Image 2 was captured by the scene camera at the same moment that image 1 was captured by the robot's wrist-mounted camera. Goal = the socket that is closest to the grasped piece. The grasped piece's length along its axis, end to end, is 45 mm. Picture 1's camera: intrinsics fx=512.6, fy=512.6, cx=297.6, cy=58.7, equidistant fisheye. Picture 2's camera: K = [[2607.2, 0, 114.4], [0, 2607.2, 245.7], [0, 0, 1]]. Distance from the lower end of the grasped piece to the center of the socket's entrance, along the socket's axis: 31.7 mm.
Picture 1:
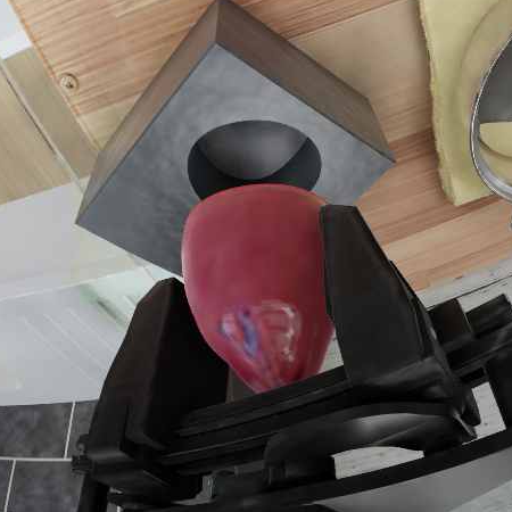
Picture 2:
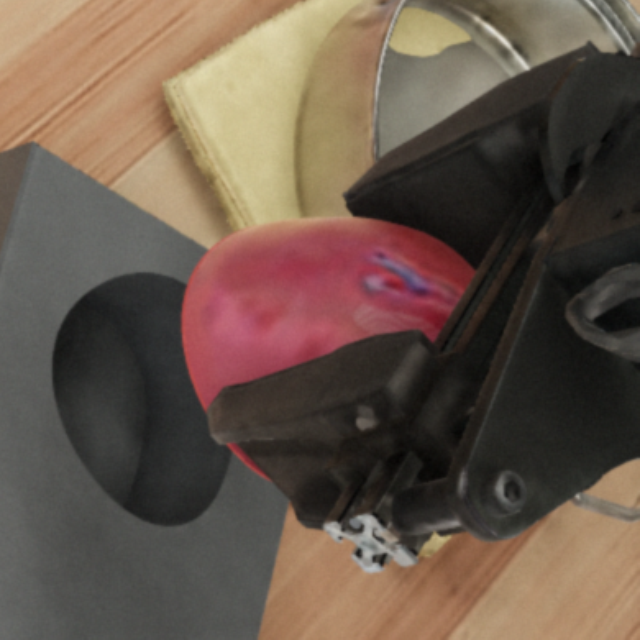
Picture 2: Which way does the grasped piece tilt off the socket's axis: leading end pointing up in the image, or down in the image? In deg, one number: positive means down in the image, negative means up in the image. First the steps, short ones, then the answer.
Leading end at x=279, y=354
30 mm back along its center line: x=415, y=328
If it were straight, that would be at x=413, y=324
The difference has a component of 4.4 px down in the image
At about 6.57 px/mm, that's 4.4 / 6.57 = 0.7 mm
Its tail end leans asin(0.7 / 30) = 1° that way, so its leading end points up in the image
=> -1
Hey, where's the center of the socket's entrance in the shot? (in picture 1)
x=253, y=176
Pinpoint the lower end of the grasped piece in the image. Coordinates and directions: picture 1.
x=261, y=242
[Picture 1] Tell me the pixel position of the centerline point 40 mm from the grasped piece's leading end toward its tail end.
x=273, y=374
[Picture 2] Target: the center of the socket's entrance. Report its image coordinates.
x=153, y=396
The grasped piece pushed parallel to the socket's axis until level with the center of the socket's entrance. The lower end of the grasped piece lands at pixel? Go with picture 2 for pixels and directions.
x=152, y=382
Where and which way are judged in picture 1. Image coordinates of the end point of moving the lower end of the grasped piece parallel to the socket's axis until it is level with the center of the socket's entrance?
x=256, y=170
